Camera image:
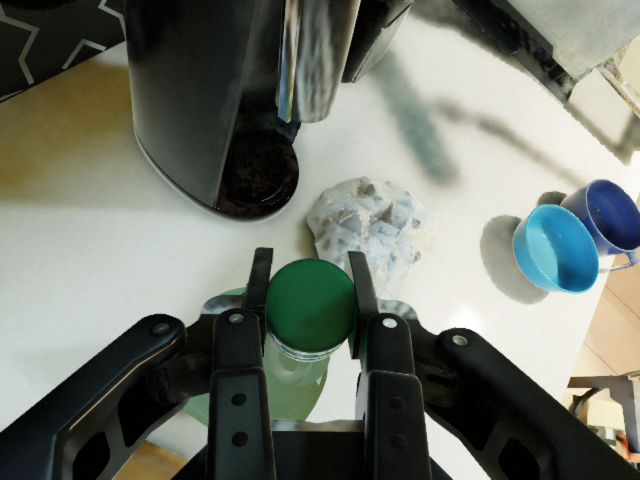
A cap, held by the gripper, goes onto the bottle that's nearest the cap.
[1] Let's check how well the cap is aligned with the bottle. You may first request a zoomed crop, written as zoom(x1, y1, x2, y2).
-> zoom(230, 250, 440, 460)
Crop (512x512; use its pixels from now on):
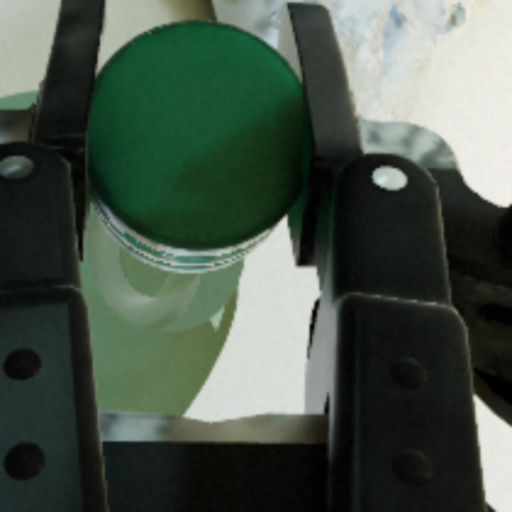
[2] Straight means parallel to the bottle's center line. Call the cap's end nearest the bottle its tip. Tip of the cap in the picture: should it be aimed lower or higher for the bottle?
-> higher
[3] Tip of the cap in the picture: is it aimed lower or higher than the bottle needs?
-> lower
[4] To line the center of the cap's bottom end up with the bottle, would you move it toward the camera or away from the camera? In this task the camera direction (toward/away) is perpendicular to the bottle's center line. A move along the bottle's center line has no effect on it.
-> toward
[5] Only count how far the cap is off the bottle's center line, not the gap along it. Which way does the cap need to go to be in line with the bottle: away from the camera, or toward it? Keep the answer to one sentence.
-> It needs to go toward the camera.
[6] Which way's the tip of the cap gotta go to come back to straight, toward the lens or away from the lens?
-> Toward
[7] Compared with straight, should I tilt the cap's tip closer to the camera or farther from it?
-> Closer to the camera.
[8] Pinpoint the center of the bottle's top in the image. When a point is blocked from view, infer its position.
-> (168, 244)
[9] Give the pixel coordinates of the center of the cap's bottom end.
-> (189, 168)
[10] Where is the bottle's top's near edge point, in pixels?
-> (91, 276)
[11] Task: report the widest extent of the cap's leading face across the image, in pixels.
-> 204
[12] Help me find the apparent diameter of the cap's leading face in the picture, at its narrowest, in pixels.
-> 201
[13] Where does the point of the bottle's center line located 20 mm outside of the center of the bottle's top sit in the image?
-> (212, 231)
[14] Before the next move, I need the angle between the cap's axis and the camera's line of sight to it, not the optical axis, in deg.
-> 13
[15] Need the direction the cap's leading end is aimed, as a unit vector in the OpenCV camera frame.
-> [-0.08, 0.40, 0.91]
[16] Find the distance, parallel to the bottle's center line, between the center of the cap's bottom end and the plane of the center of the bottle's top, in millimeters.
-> 4.4 mm
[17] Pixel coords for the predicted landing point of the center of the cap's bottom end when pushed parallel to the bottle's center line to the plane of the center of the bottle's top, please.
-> (180, 172)
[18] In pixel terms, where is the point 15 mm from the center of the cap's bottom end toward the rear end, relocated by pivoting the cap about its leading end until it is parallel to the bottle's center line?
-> (223, 151)
